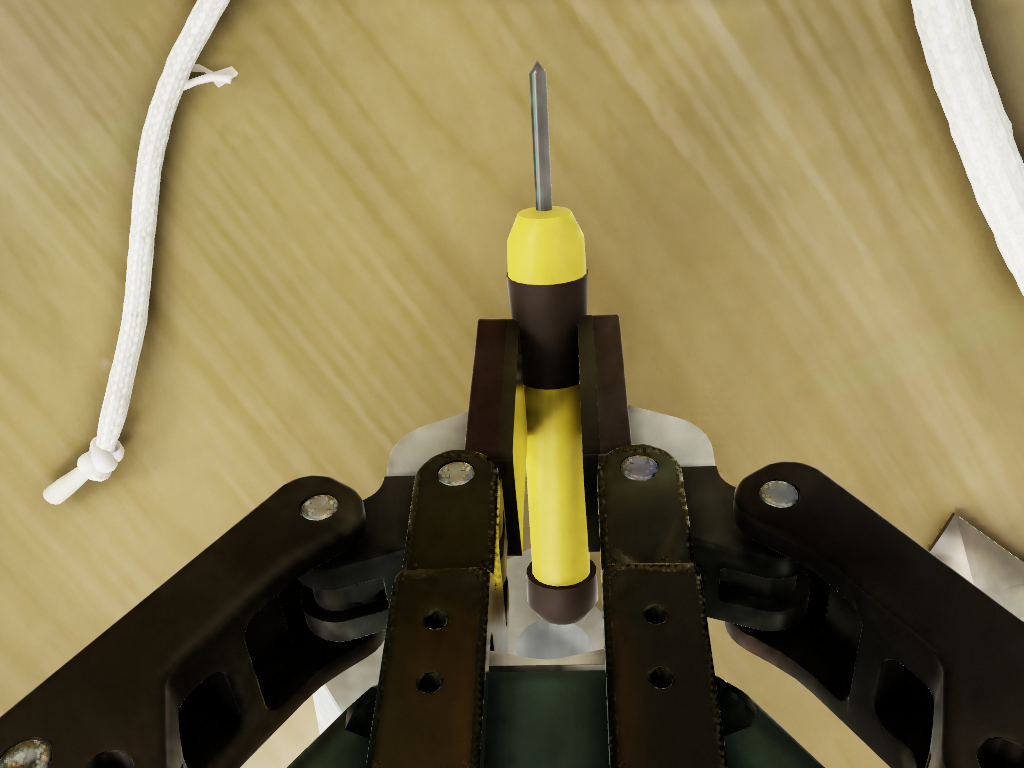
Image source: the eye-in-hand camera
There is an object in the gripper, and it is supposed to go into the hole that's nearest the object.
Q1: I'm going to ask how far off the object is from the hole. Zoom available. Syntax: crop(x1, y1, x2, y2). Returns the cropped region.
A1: crop(370, 330, 800, 760)
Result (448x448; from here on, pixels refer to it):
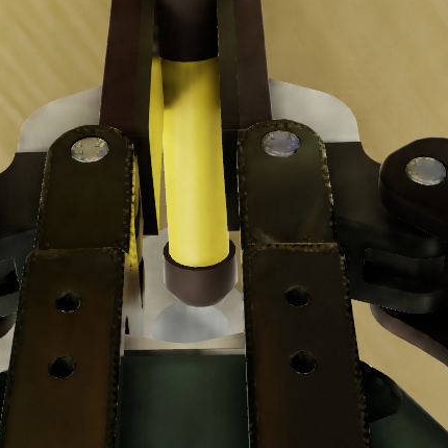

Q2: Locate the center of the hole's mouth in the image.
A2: (191, 331)

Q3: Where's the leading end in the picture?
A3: (201, 291)

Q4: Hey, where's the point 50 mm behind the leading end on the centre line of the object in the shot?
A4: (189, 46)

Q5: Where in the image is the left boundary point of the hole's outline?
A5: (151, 329)

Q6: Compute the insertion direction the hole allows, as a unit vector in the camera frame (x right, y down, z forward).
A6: [0.00, 0.78, 0.62]

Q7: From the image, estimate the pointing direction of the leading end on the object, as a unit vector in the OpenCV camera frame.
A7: [0.06, 0.92, 0.38]

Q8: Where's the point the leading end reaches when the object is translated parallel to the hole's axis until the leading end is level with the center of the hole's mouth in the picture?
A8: (199, 323)

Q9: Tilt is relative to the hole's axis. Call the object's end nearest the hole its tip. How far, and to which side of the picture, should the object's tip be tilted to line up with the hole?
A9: 4° to the left

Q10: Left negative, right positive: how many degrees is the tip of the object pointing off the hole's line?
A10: 4°

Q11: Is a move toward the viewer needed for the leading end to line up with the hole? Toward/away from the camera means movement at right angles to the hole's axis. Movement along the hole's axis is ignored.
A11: Yes

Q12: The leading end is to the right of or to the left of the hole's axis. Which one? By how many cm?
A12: Right, 0.15 cm

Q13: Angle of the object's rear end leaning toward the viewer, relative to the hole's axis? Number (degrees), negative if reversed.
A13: -16

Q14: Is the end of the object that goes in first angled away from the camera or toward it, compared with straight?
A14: toward
